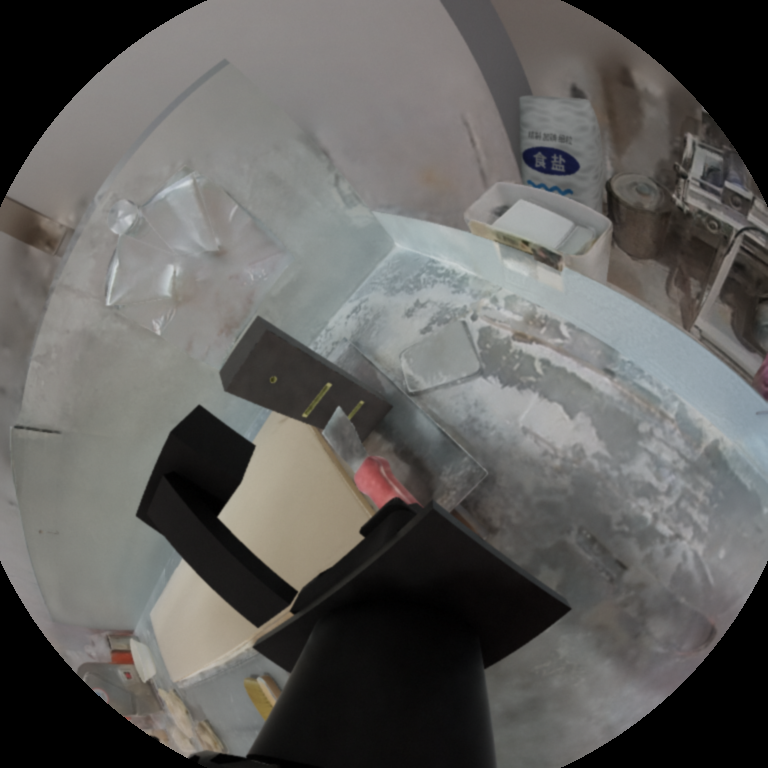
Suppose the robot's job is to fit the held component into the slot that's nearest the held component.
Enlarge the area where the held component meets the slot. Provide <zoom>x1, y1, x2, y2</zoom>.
<zoom>260, 370, 430, 540</zoom>
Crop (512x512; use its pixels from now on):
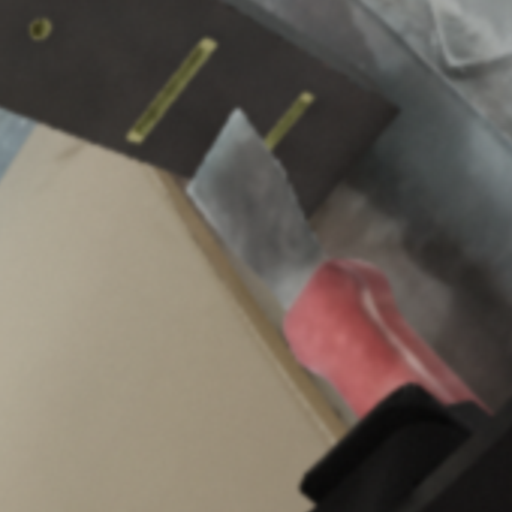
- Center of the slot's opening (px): (171, 91)
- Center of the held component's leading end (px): (211, 149)
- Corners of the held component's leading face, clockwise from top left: (234, 106), (238, 107), (189, 189), (186, 189)
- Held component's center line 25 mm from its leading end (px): (254, 207)
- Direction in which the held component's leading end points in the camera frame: [-0.56, -0.52, 0.65]
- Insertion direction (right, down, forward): [-0.57, -0.54, 0.62]
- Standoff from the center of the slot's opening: 24.3 mm
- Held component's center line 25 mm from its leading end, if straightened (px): (256, 208)
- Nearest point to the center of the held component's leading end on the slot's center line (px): (208, 142)

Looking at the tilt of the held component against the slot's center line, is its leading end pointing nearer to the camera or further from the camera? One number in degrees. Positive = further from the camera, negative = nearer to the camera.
2

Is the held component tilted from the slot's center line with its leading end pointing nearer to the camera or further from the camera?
Further

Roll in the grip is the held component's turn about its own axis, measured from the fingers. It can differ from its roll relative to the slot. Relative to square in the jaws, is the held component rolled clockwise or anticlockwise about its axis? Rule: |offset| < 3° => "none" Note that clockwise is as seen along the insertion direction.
Anticlockwise

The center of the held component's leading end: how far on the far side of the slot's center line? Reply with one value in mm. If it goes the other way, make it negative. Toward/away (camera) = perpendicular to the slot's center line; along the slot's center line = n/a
3.0

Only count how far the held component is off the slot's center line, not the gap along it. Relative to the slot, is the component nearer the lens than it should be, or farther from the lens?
Farther

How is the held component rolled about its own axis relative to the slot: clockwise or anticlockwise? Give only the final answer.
Anticlockwise

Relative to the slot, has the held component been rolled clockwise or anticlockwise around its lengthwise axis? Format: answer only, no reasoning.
Anticlockwise
